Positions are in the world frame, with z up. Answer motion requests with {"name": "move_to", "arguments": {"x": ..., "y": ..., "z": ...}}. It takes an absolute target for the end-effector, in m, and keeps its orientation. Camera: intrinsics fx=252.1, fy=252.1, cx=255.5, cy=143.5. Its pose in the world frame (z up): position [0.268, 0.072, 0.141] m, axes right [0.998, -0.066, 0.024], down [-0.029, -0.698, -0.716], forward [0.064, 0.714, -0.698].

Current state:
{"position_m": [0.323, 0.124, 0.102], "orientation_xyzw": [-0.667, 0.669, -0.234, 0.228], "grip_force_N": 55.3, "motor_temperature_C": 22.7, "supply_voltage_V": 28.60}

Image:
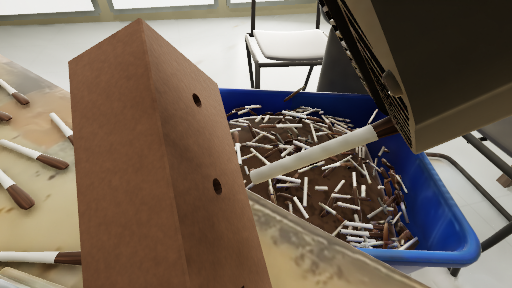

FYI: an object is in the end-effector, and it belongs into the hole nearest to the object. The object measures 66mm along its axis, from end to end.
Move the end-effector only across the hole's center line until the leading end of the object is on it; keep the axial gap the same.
{"name": "move_to", "arguments": {"x": 0.322, "y": 0.124, "z": 0.104}}
